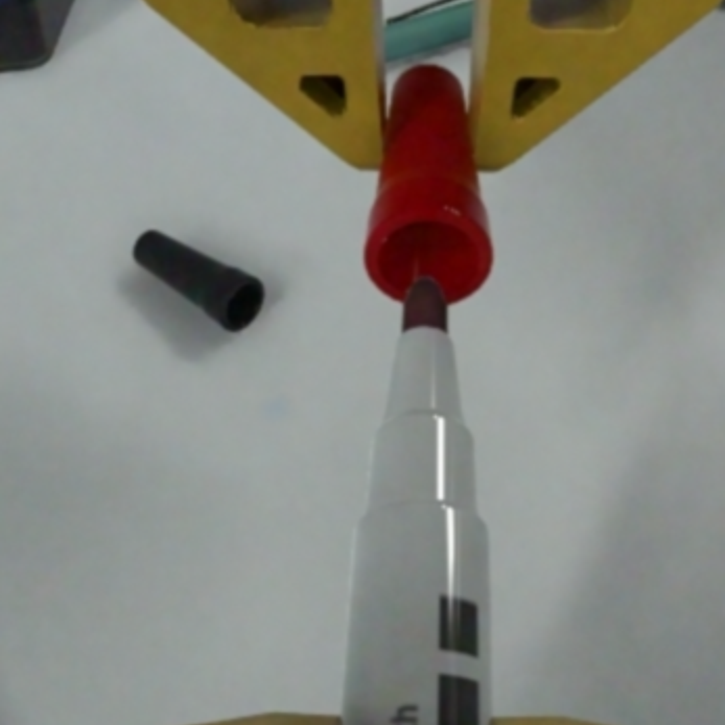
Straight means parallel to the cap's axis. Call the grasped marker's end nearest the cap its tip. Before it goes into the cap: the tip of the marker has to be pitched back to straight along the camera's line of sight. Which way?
Away from the lens
